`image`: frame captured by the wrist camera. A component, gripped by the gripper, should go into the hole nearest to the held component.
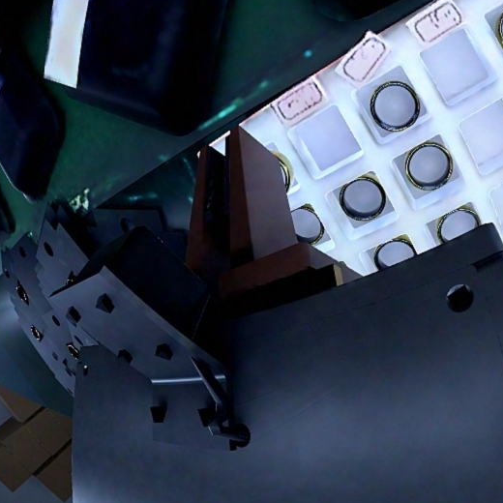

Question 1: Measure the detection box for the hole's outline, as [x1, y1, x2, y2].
[231, 139, 301, 209]
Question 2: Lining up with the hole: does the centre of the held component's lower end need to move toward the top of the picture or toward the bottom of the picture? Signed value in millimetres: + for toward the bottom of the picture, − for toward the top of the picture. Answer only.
6
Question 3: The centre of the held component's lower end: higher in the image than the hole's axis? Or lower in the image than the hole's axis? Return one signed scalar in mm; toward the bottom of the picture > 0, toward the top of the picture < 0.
-6
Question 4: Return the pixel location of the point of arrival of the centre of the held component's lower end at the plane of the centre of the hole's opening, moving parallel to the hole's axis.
[279, 166]
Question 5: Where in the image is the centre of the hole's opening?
[265, 176]
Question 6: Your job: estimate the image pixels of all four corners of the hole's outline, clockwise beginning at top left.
[231, 165], [272, 139], [301, 187], [258, 209]
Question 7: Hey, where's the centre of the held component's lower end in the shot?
[269, 173]
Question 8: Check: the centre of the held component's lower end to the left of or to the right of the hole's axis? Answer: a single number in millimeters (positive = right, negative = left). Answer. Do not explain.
8
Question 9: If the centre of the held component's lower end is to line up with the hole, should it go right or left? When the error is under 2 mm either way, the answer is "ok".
Left
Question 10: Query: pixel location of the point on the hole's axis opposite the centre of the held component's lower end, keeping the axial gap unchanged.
[253, 184]
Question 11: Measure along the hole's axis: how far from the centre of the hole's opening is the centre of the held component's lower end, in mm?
14 mm
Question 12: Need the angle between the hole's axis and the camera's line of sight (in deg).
27
